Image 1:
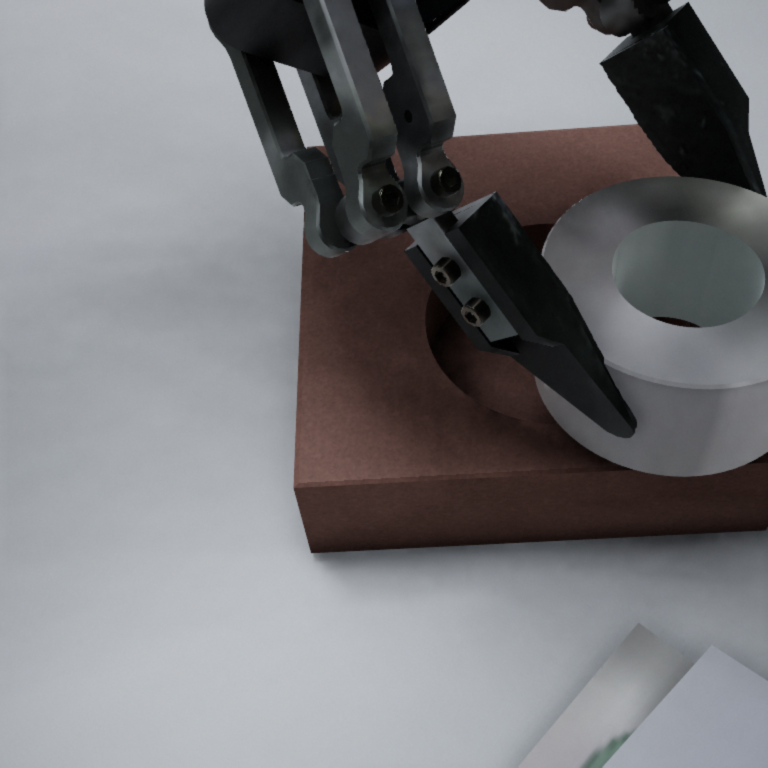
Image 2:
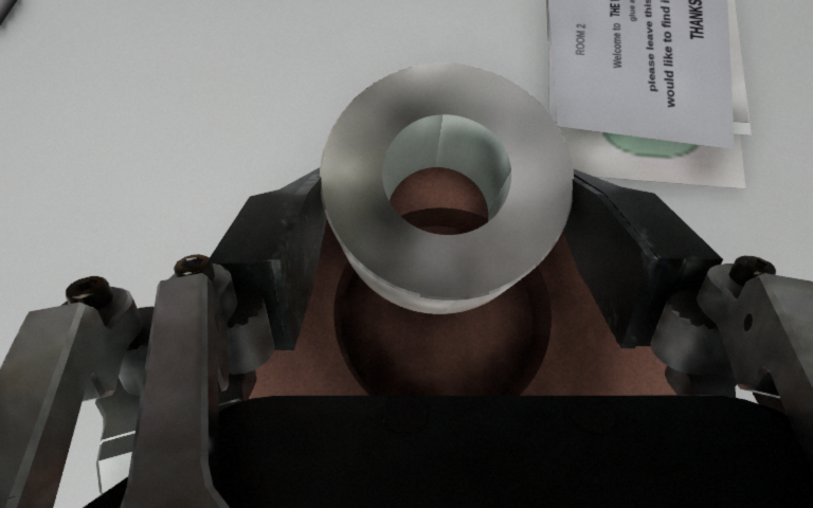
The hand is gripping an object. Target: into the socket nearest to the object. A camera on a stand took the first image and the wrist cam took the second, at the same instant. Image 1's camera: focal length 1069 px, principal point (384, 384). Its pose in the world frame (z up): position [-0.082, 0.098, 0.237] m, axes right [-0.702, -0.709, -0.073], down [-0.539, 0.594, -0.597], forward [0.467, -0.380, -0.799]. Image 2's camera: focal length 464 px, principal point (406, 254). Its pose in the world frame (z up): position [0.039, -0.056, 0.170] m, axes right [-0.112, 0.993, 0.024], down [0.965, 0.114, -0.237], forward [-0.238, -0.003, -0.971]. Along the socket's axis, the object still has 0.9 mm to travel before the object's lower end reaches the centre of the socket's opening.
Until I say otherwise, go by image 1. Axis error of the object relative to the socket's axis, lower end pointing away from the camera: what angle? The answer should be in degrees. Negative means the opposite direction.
-1
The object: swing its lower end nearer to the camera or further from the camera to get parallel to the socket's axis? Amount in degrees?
1° further
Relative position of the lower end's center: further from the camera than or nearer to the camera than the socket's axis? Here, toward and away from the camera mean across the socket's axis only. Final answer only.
nearer
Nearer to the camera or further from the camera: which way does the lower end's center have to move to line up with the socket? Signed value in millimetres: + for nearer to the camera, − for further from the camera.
-11.7
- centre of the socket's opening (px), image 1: (556, 316)
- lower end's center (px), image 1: (666, 366)
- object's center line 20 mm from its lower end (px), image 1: (679, 310)
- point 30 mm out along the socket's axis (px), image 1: (563, 231)
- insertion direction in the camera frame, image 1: [0.07, 0.60, 0.80]
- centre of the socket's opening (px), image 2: (443, 310)
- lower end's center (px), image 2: (437, 214)
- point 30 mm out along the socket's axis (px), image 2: (455, 295)
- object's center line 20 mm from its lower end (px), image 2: (442, 191)
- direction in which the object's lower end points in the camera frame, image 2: [0.00, 0.23, 0.97]
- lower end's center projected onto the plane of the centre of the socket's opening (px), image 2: (437, 215)
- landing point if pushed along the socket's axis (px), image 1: (665, 369)
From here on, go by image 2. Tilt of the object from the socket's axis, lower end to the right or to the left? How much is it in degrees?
1° right
